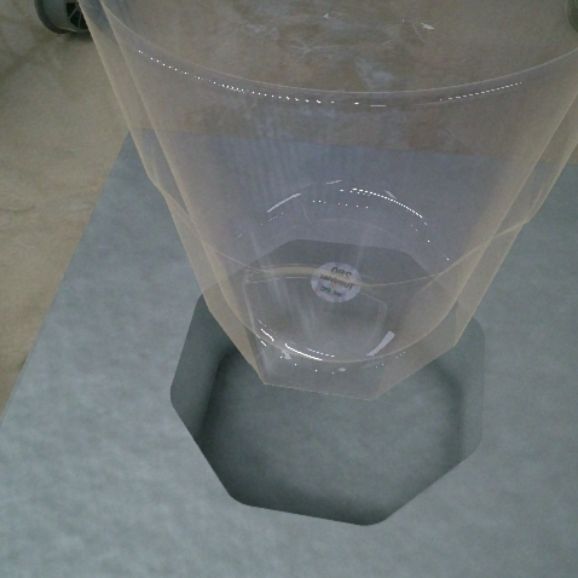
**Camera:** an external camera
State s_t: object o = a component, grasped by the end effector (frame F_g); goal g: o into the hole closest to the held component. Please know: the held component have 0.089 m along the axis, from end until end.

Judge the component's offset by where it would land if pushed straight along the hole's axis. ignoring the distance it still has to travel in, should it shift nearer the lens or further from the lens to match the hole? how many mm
nearer the lens, 19.6 mm

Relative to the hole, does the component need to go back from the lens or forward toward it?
Forward toward the lens, 19.6 mm.

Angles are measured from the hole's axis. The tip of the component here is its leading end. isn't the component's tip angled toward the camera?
yes

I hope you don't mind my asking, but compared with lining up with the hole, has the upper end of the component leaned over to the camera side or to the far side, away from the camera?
Far side

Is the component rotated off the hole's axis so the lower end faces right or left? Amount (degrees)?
2° left

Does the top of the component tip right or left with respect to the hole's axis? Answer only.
Right

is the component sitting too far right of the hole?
yes

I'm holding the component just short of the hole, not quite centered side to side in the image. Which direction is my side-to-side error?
Rightward.
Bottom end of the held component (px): x=335, y=289
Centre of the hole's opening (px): x=328, y=362
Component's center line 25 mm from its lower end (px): x=340, y=222
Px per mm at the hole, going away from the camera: 3.7
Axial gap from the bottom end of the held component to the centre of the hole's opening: 2.6 mm
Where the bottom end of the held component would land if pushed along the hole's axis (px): x=335, y=294
